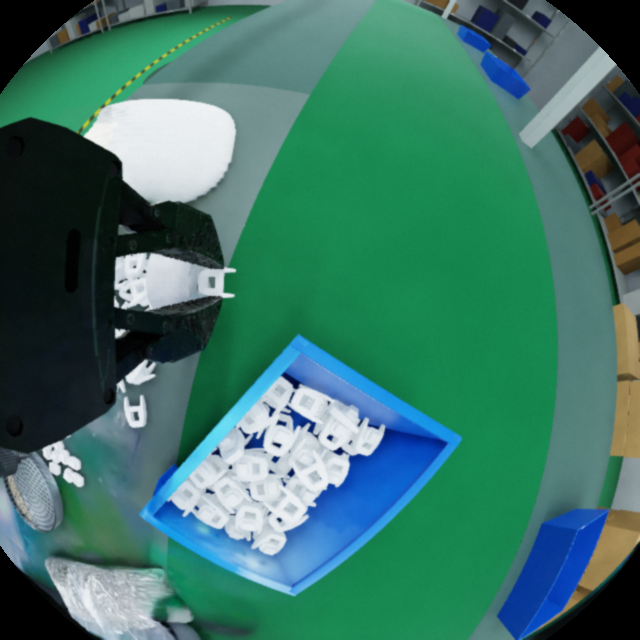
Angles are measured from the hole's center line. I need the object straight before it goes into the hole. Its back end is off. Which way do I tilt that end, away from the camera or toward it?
Away from the camera.
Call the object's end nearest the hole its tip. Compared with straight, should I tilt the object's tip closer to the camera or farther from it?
Closer to the camera.
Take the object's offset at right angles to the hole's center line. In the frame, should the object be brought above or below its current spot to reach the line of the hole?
Above
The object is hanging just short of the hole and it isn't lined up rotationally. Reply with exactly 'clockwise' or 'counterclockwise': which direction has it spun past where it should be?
counterclockwise
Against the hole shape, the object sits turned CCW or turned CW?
CCW
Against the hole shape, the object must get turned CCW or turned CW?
CW
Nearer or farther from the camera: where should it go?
farther
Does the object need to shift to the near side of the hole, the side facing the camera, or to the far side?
far
